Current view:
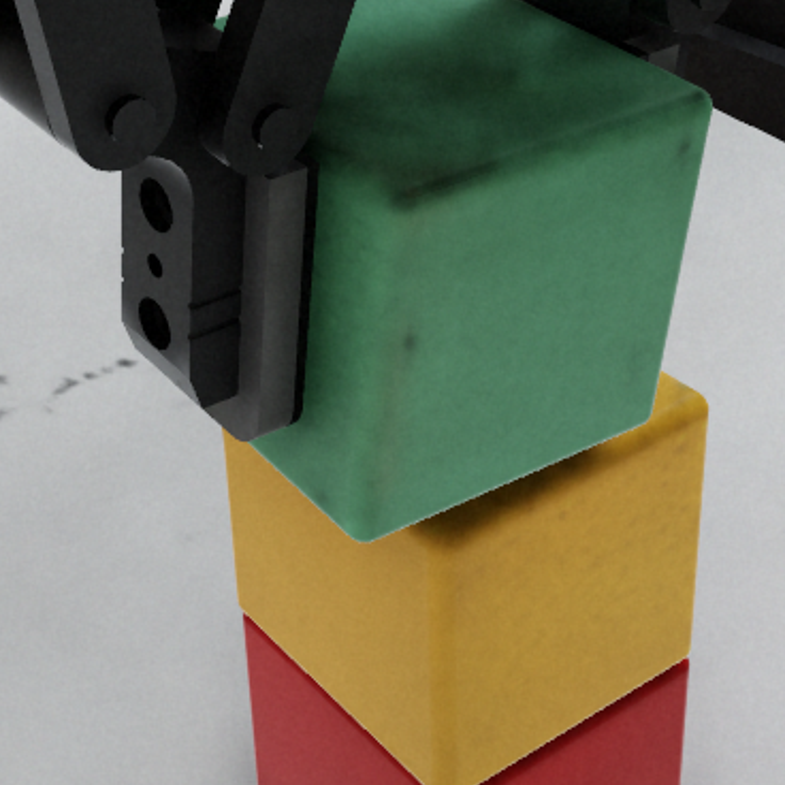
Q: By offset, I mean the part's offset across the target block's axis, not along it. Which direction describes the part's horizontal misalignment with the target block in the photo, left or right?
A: Left
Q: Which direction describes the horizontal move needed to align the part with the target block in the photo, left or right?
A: Right
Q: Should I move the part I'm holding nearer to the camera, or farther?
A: I should move it farther.
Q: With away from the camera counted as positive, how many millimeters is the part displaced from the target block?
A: -11.1 mm
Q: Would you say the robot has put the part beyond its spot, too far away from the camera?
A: No
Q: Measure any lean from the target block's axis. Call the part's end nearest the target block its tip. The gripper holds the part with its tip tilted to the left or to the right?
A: The tip is tilted to the left.
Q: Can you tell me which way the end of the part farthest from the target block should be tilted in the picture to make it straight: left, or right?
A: Left
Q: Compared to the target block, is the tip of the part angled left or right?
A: Left.
